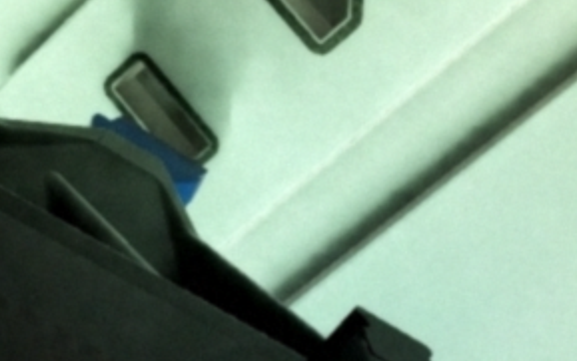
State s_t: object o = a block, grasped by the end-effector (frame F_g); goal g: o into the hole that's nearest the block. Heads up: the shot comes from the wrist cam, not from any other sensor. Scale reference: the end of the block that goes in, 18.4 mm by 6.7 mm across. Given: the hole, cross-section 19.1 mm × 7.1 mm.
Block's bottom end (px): (156, 158)
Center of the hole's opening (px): (159, 115)
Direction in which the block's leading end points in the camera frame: [0.36, -0.04, 0.93]
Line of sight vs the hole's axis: 24°
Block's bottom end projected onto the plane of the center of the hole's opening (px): (173, 145)

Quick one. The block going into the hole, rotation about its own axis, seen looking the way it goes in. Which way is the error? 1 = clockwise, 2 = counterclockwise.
2

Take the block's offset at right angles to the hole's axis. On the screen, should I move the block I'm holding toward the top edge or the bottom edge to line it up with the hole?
top

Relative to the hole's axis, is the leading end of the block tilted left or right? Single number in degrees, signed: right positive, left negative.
1
